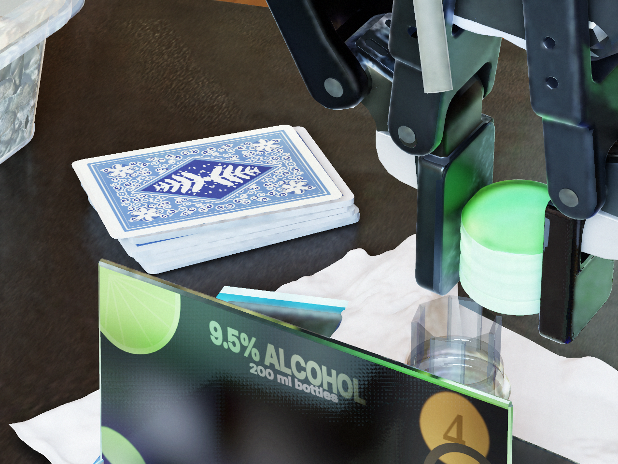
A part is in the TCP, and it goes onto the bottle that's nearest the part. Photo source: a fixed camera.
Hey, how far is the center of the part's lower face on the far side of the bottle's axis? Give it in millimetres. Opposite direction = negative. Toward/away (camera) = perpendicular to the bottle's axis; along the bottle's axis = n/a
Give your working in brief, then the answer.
Bottom at x=517, y=276, bottle at x=456, y=319
Gap along the axis ≈ 14.1 mm
Pushed straight on, it lands at x=515, y=330
Its miss has a component of 8.2 px toward the camera
Scale that way ≈ 2.42 px/mm
Offset = 8.2 / 2.42 = 3.4 mm
Answer: -3.4
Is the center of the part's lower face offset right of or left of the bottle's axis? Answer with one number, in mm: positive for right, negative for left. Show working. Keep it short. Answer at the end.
Bottom at x=517, y=276, bottle at x=456, y=319
Gap along the axis ≈ 14.1 mm
Pushed straight on, it lands at x=515, y=330
Its miss has a component of 58.9 px right
Scale that way ≈ 4.46 px/mm
Offset = 58.9 / 4.46 = 13.2 mm
Answer: 13.2
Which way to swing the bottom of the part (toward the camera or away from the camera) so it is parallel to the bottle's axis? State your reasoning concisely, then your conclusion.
If it were straight, the part would be seen about 58° from end-on
It's seen about 48° from end-on
Its back end leans 58 - 48 = 10° toward the camera, so its bottom points away from the camera
Answer: toward
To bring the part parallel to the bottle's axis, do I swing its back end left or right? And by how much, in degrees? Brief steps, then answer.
Bottom at x=517, y=276
10 mm back along its center line: x=519, y=242
If it were straight, that would be at x=519, y=237
The difference has a component of 0.5 px left
At about 4.61 px/mm, that's 0.5 / 4.61 = 0.1 mm
Its back end leans asin(0.1 / 10) = 1° that way, so its bottom points right
Answer: right, 1°
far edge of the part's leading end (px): x=518, y=238
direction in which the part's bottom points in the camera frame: [0.03, 0.76, 0.65]
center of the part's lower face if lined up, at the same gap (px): x=458, y=265
